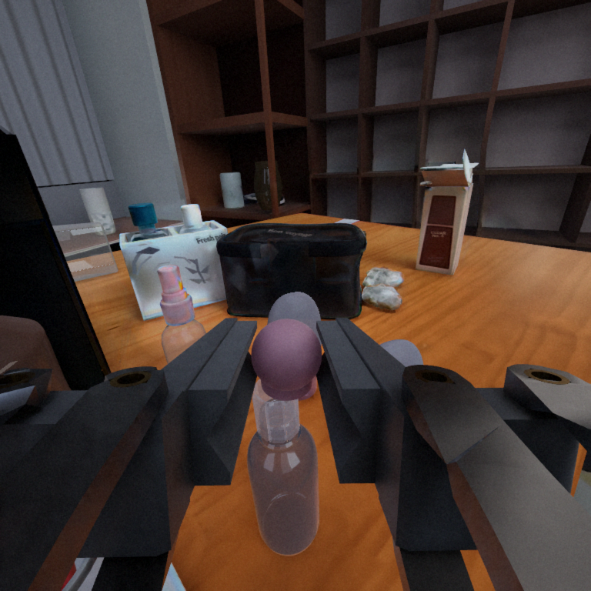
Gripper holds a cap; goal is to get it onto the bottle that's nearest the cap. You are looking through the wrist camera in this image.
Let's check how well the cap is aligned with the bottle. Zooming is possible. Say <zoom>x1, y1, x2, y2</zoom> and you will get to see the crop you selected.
<zoom>180, 280, 350, 450</zoom>
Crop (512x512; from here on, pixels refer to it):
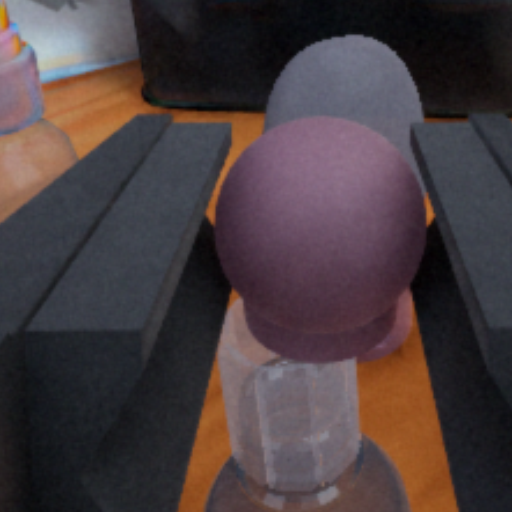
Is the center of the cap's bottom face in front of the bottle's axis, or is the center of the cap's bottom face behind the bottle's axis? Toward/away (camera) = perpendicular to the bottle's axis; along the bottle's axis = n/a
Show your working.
Leading end at (320, 308), bottle at (285, 322)
Gap along the axis ≈ 4.5 mm
Pushed straight on, it lands at (323, 335)
Its miss has a component of 17.6 px toward the viewer
Scale that way ≈ 5.48 px/mm
Offset = 17.6 / 5.48 = 3.2 mm
=> in front
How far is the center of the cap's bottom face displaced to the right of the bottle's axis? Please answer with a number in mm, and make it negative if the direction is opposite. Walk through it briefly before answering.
Leading end at (320, 308), bottle at (285, 322)
Gap along the axis ≈ 4.5 mm
Pushed straight on, it lands at (323, 335)
Its miss has a component of 36.4 px to the right
Scale that way ≈ 7.75 px/mm
Offset = 36.4 / 7.75 = 4.7 mm
=> 4.7
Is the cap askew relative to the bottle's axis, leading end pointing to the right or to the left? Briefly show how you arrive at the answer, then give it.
Leading end at (320, 308)
20 mm back along its center line: (321, 173)
If it were straight, that would be at (309, 174)
The difference has a component of 11.4 px to the right
At about 8.6 px/mm, that's 11.4 / 8.6 = 1.3 mm
Its top leans asin(1.3 / 20) = 4° that way, so its leading end points to the left
=> left
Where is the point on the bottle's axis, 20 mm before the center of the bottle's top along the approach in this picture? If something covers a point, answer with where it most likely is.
(271, 195)
